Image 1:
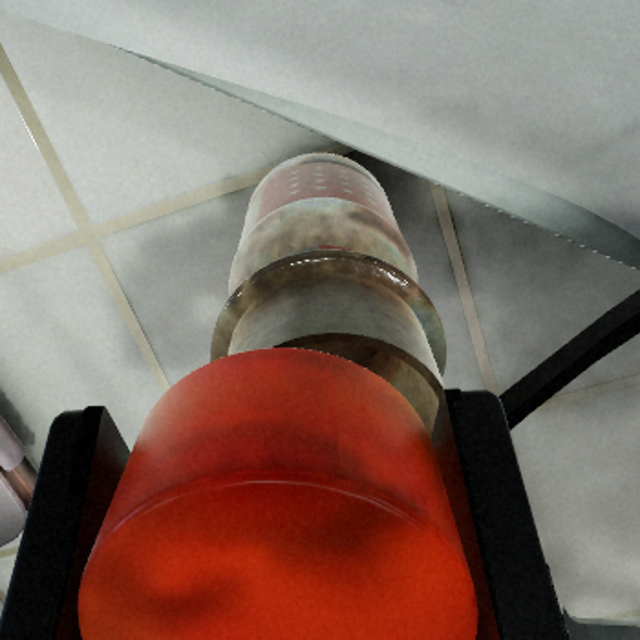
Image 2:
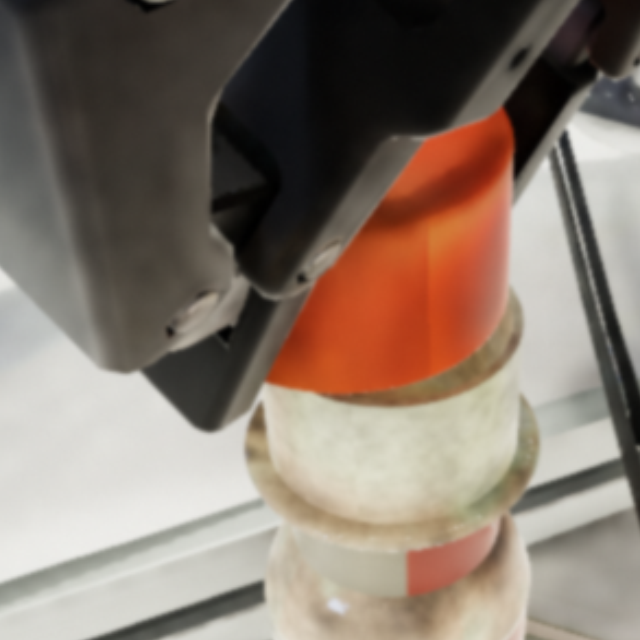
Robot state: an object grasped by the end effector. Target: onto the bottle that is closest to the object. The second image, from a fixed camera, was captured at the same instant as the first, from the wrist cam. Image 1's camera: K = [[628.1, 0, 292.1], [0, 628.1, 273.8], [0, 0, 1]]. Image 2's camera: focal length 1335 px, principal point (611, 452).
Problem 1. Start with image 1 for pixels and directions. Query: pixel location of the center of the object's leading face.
(284, 478)

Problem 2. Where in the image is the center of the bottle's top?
(333, 440)

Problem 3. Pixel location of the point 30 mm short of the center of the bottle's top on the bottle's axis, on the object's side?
(345, 609)

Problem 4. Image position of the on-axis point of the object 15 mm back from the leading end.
(280, 563)

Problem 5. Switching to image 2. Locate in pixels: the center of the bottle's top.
(390, 316)

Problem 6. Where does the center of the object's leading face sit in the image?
(348, 288)

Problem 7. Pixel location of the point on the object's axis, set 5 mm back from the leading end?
(346, 257)

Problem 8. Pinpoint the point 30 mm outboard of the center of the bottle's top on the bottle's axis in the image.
(384, 131)

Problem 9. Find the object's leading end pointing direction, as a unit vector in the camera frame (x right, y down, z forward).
[-0.08, 0.71, 0.70]

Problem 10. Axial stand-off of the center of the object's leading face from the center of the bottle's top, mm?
9.1 mm

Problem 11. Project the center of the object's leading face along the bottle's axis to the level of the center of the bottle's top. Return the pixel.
(351, 340)

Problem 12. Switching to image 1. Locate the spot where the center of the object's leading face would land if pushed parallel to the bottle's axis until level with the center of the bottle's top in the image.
(285, 438)
